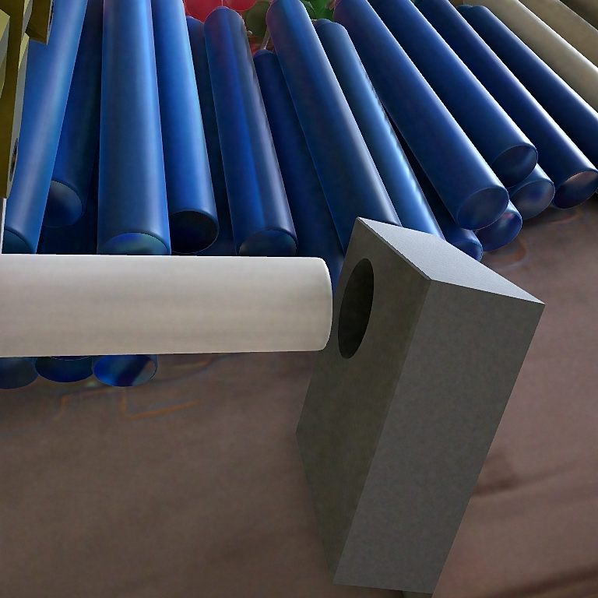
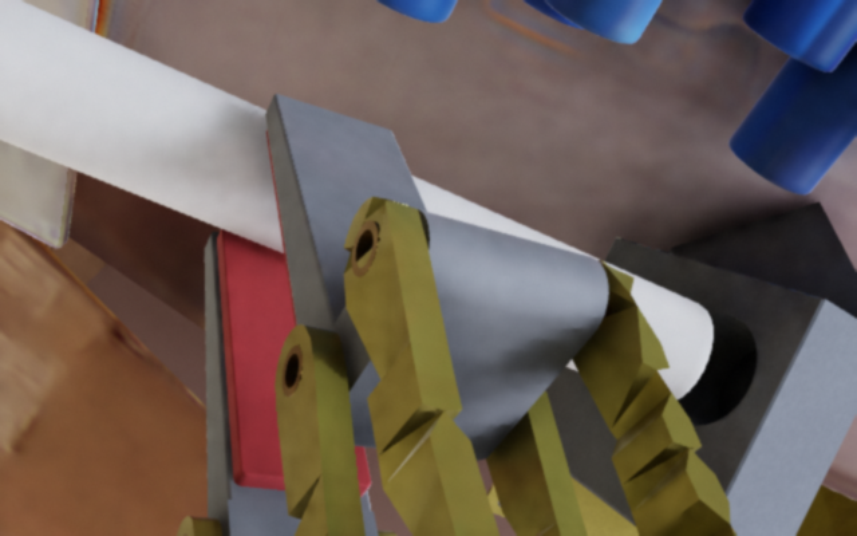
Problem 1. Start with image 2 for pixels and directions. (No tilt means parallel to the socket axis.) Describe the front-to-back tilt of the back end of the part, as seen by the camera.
Leaning away from the camera
